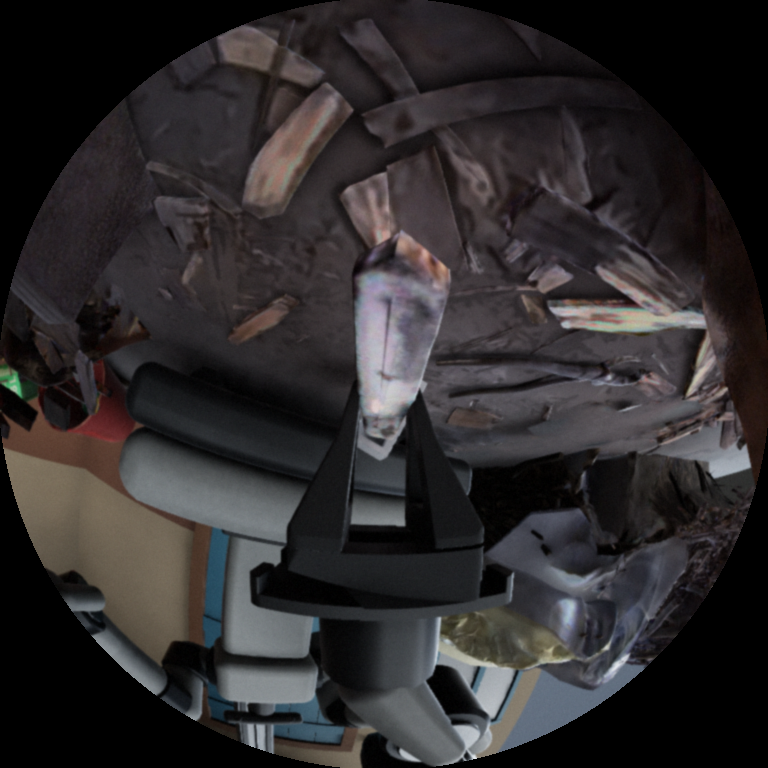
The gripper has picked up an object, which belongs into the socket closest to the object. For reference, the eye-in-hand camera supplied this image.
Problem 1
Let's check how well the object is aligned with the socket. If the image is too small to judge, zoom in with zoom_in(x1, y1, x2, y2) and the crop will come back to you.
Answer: zoom_in(340, 380, 440, 480)
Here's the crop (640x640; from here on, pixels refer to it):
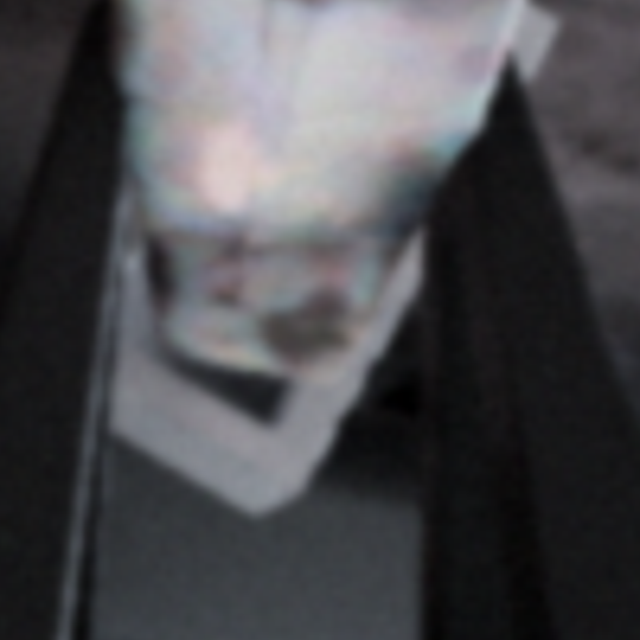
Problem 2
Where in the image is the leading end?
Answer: (252, 335)
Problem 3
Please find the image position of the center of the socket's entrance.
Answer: (210, 330)
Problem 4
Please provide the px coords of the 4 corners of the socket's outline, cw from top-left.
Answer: (147, 230), (328, 339), (273, 434), (89, 322)
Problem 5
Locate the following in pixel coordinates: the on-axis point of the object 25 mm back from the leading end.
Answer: (259, 287)
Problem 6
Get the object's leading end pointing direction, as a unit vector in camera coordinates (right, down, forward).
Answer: [-0.05, 0.38, 0.92]
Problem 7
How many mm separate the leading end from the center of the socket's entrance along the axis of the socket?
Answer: Can't tell exactly from nearly end-on: roughly 0 to 19 mm. A look from the side would help.
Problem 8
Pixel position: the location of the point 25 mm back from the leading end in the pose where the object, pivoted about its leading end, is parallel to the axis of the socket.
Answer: (292, 292)
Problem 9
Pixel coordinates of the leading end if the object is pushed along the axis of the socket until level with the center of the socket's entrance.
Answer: (238, 349)
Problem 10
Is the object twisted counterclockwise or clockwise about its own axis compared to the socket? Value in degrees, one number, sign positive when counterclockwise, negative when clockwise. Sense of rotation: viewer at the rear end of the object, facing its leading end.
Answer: 19.1
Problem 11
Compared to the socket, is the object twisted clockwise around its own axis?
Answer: No
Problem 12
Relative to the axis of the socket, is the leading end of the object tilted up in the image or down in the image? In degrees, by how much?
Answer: 1.1° down
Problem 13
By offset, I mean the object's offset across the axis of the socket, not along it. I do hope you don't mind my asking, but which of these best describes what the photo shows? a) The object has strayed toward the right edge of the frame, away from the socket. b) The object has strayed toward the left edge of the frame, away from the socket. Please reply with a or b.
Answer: a
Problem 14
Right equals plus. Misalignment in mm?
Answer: 3.7 mm
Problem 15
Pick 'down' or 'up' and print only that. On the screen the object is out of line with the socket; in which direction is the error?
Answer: down
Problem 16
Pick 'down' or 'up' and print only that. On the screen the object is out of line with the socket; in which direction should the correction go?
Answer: up
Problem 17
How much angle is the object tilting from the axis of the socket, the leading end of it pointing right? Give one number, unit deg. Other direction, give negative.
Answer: 8.3
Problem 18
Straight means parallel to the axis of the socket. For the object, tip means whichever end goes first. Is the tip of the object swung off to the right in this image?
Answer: Yes.
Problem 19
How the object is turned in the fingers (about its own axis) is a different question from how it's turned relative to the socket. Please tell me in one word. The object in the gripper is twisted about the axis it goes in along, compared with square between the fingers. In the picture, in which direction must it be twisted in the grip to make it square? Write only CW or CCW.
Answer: CCW
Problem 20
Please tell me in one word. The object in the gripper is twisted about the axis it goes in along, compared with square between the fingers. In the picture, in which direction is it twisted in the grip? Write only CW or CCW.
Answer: CW
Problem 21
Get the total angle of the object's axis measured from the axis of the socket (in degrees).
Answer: 8.3
